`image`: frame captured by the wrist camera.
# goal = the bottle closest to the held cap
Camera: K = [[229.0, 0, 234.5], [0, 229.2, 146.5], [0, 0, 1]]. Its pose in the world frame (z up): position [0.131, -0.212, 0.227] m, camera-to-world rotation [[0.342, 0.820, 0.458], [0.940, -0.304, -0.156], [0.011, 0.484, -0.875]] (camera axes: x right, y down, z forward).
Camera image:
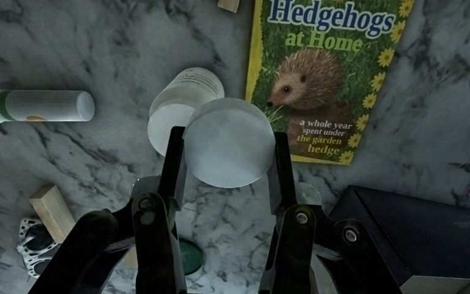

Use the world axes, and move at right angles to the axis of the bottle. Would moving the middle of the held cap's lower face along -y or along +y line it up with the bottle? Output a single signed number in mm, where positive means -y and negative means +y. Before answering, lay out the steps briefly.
Move right ≈ -28.0 mm, along [0.60, 0.80, 0.00]
Move to the far side ≈ 16.2 mm, along [0.80, -0.60, 0.00]
y: -28.0 × 0.8 + 16.2 × -0.6 = -32.1 mm
Answer: 32.1

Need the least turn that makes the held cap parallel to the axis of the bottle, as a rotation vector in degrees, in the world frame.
[-1, -3, 0]

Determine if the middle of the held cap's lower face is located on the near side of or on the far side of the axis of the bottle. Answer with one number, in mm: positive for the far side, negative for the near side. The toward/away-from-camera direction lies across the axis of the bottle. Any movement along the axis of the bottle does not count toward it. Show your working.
Leading end at [228, 139], bottle at [180, 134]
Gap along the axis ≈ 21.9 mm
Pushed straight on, it lands at [229, 123]
Its miss has a component of 23.3 px to the near side
Scale that way ≈ 1.43 px/mm
Offset = 23.3 / 1.43 = 16.3 mm
Answer: -16.3

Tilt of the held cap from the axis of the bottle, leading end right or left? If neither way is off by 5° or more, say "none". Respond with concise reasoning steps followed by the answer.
Leading end at [228, 139]
10 mm back along its center line: [228, 149]
If it were straight, that would be at [228, 148]
The difference has a component of 0.3 px right
At about 1.98 px/mm, that's 0.3 / 1.98 = 0.2 mm
Its rear end leans asin(0.2 / 10) = 1° that way, so its leading end points left
Answer: none

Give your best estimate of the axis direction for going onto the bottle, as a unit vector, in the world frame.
[0.00, 0.00, -1.00]
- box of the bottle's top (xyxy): [147, 103, 212, 161]
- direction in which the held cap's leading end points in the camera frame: [-0.01, -0.52, 0.85]
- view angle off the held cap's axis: 30°
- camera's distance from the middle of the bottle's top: 15.1 cm
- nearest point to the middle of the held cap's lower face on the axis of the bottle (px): [172, 151]
